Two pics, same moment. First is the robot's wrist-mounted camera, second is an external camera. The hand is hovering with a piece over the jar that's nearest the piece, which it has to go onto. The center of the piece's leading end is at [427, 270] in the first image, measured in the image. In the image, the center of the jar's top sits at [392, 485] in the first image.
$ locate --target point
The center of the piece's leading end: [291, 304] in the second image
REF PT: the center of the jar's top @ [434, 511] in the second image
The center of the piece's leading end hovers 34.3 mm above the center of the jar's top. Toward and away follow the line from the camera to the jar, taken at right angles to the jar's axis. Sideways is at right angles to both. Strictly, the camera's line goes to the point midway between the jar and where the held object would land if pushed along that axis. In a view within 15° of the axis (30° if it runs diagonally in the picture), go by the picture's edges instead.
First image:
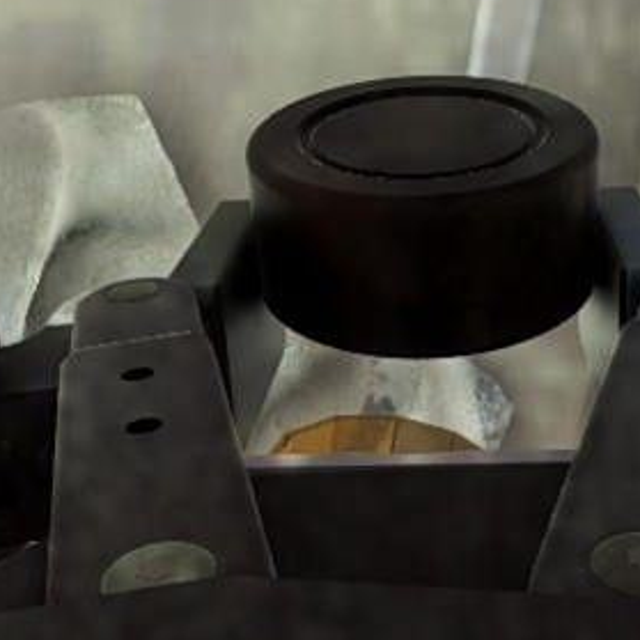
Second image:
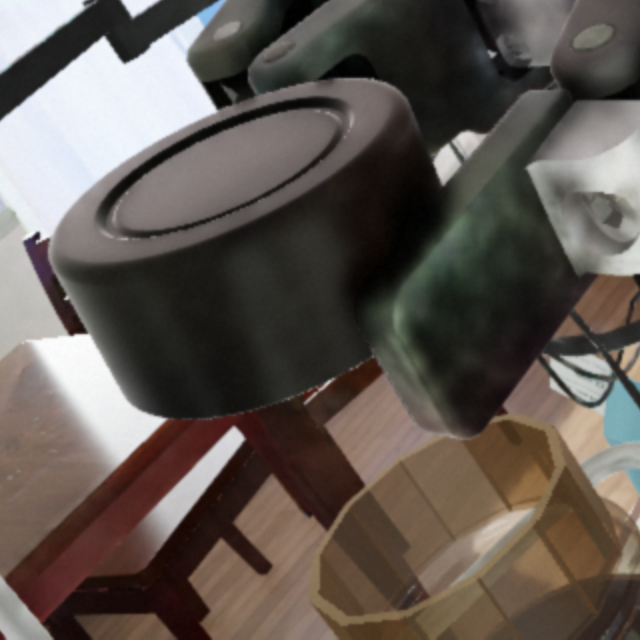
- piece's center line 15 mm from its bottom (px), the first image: [424, 163]
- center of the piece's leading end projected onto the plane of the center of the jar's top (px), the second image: [434, 511]
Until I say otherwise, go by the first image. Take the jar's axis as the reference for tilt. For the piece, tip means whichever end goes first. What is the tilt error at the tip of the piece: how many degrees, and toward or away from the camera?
4° away from the camera
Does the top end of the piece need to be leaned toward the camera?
No
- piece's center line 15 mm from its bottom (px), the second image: [240, 198]
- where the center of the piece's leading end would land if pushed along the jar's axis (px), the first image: [392, 485]
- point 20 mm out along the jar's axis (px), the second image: [353, 394]
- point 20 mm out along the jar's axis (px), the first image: [412, 364]
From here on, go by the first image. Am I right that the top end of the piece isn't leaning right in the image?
Yes
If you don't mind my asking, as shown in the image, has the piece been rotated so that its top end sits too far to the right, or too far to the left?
Its top end sits 10° too far to the left.
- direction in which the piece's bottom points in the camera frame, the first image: [0.04, 0.88, 0.48]
